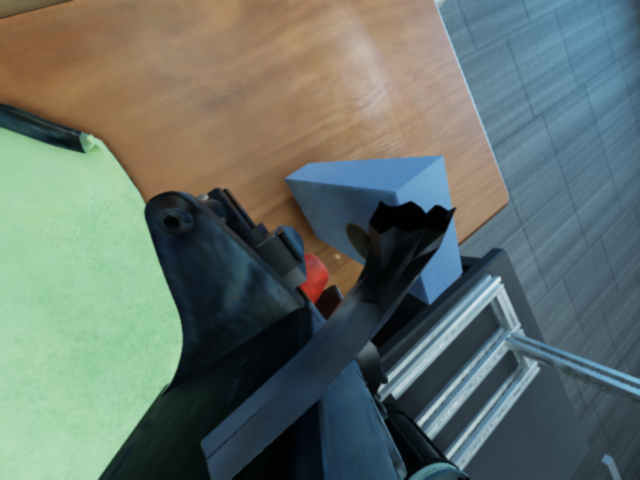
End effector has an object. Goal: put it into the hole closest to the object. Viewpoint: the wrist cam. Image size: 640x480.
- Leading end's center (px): x=321, y=263
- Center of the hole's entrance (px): x=363, y=245
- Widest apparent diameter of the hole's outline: 51 px
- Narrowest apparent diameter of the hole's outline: 19 px
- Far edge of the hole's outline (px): x=356, y=250
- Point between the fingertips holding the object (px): x=301, y=273
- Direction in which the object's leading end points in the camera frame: [0.77, -0.59, 0.24]
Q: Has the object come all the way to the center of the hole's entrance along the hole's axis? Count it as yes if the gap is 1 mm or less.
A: No
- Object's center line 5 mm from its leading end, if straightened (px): x=313, y=270
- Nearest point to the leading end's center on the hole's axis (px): x=327, y=274
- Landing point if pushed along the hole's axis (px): x=360, y=234
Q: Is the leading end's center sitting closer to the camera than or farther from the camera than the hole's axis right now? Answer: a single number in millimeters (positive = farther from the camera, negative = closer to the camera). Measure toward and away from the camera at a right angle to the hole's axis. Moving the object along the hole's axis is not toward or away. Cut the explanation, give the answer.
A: -6.6
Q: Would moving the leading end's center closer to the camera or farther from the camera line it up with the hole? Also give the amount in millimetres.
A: 6.6 mm farther
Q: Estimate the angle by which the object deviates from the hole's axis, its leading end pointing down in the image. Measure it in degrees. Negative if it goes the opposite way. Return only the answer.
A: -1
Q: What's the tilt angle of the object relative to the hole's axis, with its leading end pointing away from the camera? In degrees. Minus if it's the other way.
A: 1
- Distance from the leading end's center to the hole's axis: 9.1 mm
